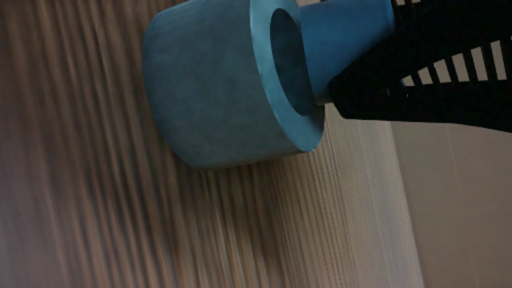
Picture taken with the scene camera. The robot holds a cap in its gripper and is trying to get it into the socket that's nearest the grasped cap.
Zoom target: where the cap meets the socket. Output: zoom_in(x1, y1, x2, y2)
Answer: zoom_in(220, 0, 450, 230)
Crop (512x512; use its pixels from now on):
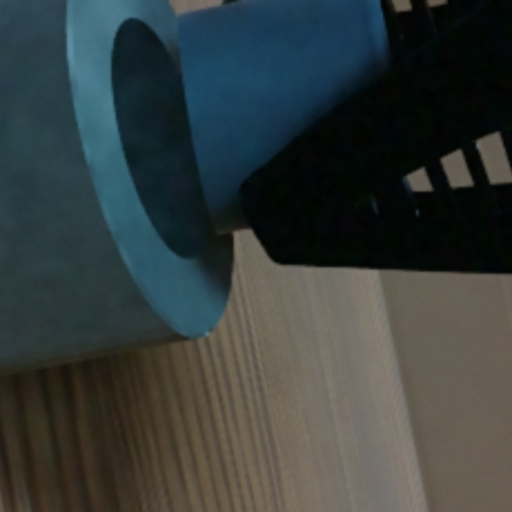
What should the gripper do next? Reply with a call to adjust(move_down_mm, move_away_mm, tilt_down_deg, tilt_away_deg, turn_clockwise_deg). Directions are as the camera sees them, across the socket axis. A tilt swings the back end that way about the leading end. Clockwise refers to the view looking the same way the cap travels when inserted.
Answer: adjust(0.6, 1.7, -5, -12, 0)
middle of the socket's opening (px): x=164, y=139
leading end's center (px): x=200, y=125
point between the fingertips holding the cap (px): x=240, y=139
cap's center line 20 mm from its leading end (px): x=339, y=98
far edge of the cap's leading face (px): x=208, y=121
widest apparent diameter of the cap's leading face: 223 px
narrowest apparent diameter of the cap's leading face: 18 px
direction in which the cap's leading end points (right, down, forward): [-0.96, 0.15, 0.22]
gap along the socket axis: 6.3 mm
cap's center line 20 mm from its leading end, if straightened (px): x=336, y=87
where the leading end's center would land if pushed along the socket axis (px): x=160, y=136
